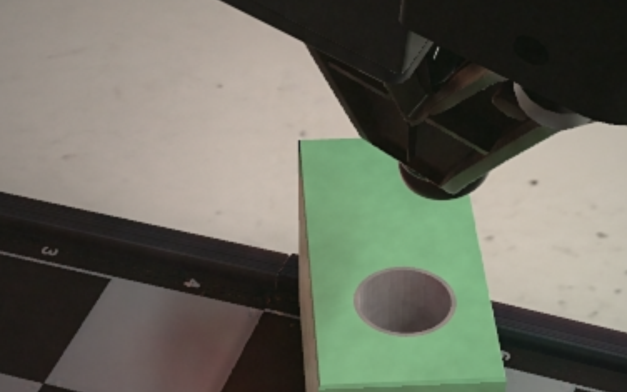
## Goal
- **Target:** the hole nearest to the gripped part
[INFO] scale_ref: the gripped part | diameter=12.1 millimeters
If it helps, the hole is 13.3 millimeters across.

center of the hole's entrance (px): (405, 300)
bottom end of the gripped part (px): (446, 165)
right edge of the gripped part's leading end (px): (492, 163)
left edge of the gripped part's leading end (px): (399, 168)
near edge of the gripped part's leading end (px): (445, 202)
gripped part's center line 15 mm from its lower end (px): (431, 87)
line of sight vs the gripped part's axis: 40.5°
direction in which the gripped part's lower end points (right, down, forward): [0.15, 0.57, 0.80]
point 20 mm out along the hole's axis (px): (410, 191)
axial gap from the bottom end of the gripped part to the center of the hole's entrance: 26.9 mm
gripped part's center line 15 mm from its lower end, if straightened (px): (452, 70)
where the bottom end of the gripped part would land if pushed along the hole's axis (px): (436, 316)
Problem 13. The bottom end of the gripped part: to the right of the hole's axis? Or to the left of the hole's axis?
right
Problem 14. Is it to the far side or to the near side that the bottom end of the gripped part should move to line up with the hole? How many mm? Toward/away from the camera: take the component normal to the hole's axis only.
2.8 mm to the far side
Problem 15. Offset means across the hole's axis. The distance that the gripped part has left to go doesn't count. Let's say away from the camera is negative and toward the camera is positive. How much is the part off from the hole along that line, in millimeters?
+2.8 mm
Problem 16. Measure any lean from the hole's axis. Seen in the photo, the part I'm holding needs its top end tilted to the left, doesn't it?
No
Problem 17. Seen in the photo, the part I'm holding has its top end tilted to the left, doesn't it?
Yes
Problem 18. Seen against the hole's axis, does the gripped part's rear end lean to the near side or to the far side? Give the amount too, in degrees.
12.2° to the near side
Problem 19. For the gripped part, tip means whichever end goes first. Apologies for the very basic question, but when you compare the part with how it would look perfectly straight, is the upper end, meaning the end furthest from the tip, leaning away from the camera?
No
